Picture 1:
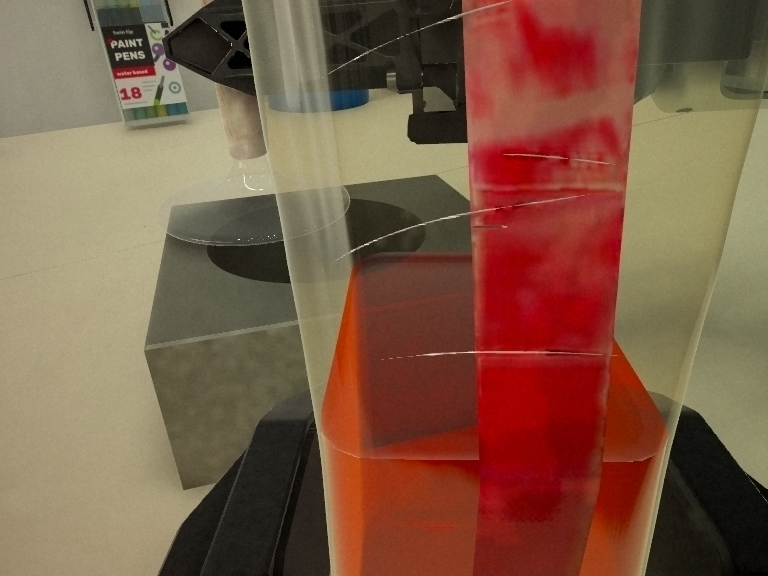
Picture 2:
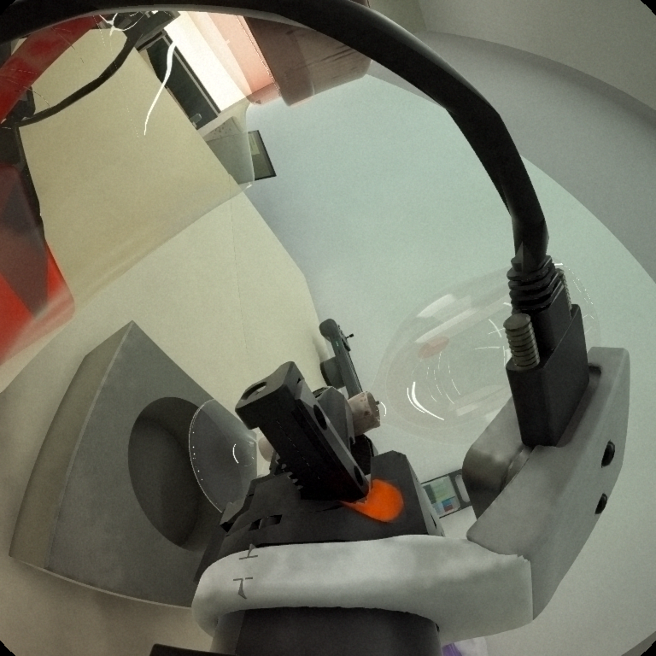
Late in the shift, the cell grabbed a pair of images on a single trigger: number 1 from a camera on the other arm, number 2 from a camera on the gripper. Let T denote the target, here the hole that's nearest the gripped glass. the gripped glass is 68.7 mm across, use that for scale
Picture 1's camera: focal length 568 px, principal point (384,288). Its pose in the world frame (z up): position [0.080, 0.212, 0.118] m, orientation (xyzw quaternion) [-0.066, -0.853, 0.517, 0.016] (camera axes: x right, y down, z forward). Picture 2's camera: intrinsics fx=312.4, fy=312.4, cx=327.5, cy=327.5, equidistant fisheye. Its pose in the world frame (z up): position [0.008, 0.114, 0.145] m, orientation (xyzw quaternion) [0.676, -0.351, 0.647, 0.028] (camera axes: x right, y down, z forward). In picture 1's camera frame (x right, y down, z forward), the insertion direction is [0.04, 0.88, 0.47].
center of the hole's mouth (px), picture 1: (318,233)
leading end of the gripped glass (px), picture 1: (256,206)
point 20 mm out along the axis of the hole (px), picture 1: (312,175)
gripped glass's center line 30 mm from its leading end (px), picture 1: (244,123)
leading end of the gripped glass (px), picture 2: (236,459)
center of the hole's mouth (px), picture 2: (194,472)
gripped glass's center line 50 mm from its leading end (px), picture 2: (319,430)
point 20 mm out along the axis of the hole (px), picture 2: (227,463)
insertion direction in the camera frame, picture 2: [-0.90, 0.42, 0.16]
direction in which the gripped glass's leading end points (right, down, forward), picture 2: [-0.88, 0.43, 0.19]
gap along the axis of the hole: 3 mm
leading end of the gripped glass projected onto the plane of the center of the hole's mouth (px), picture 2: (231,461)
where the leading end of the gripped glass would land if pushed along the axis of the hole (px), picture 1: (257,215)
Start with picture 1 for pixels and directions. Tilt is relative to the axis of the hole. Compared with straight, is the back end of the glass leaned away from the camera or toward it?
Toward the camera
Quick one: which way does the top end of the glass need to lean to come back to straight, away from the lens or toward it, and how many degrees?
Away from the lens, 2°
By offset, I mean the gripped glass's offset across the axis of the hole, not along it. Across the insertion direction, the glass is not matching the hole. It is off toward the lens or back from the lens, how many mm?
Back from the lens, 24 mm.
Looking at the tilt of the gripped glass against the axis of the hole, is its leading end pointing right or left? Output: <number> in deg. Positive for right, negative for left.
-1
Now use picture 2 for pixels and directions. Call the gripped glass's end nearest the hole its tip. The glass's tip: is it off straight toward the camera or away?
Away, by 2°.
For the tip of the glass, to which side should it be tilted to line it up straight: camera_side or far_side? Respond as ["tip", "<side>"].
["tip", "camera_side"]
